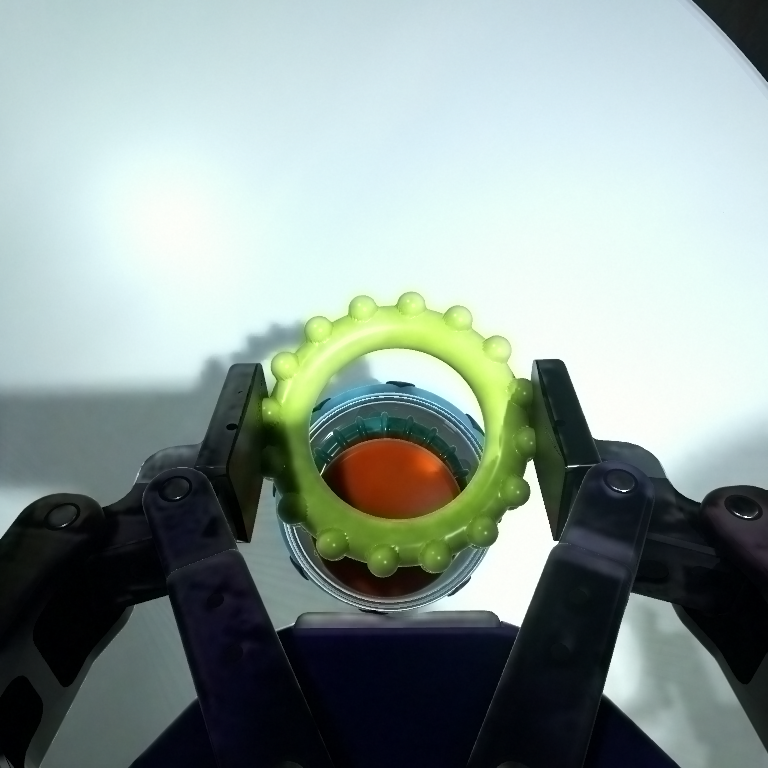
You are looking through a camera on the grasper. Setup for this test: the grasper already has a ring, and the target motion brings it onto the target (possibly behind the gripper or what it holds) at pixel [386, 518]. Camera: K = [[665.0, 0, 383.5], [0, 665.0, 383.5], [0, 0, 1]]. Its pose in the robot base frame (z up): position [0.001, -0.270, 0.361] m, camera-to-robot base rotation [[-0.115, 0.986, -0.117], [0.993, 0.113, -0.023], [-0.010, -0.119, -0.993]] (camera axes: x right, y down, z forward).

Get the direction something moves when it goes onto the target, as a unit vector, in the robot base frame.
[0.00, 0.00, -1.00]
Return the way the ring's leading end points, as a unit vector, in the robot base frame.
[0.12, 0.01, -0.99]
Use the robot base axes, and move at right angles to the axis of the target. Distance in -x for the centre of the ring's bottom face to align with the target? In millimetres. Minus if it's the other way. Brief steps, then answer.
Move right ≈ -2.6 mm, along [-0.11, 0.99, 0.00]
Move down in the image ≈ 20.4 mm, along [0.99, 0.11, 0.00]
x: -2.6 × -0.11 + 20.4 × 0.99 = 20.5 mm
So: -20.5
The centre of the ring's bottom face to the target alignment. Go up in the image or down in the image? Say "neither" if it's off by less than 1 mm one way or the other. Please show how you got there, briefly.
Leading end at (396, 436), target at (386, 518)
Gap along the axis ≈ 4.9 mm
Pushed straight on, it lands at (396, 437)
Its miss has a component of 81.0 px up in the image
Scale that way ≈ 3.97 px/mm
Offset = 81.0 / 3.97 = 20.4 mm
So: down
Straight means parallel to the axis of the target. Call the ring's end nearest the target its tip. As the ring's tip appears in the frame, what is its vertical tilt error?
Tip tilted down
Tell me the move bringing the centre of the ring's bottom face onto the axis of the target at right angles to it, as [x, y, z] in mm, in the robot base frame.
[20.6, -0.2, 0.0]
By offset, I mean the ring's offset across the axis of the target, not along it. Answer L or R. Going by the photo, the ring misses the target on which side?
R
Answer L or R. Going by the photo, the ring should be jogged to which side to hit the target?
L
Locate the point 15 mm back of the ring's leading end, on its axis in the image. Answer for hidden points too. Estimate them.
(397, 425)
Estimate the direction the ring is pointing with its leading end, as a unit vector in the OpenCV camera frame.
[0.01, 0.24, 0.97]
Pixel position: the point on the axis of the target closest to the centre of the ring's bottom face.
(386, 519)
